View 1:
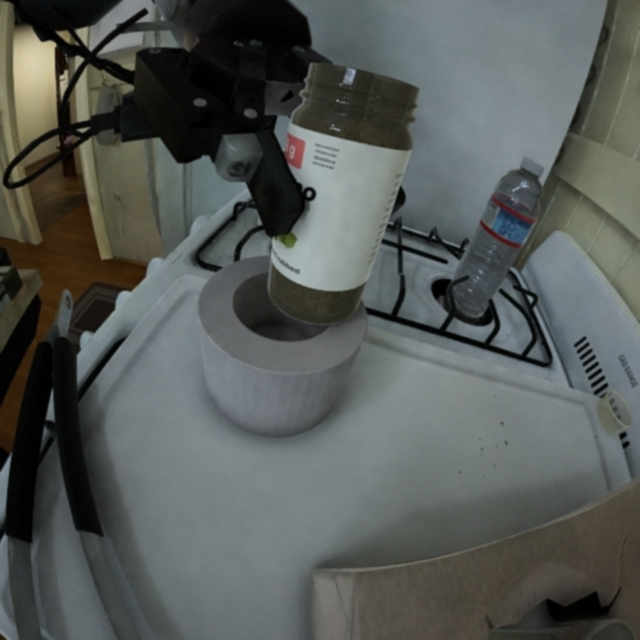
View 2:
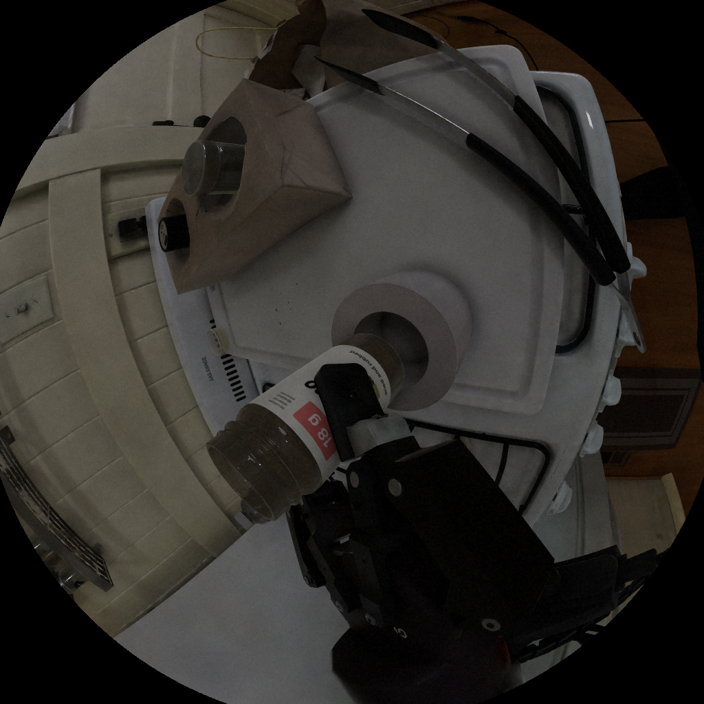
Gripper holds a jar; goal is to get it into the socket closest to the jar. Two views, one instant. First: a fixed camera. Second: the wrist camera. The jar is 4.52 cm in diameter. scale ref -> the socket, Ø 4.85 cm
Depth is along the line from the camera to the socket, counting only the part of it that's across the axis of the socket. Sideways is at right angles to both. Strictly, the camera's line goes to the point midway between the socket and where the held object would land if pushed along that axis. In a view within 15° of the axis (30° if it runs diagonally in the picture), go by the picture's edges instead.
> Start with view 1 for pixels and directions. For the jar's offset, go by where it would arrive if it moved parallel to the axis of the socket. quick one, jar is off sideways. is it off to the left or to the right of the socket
to the right
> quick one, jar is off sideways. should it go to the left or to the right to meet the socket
to the left
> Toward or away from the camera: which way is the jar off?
Away from the camera
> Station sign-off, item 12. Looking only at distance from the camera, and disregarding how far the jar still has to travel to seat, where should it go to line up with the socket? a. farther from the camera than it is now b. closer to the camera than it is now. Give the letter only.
b
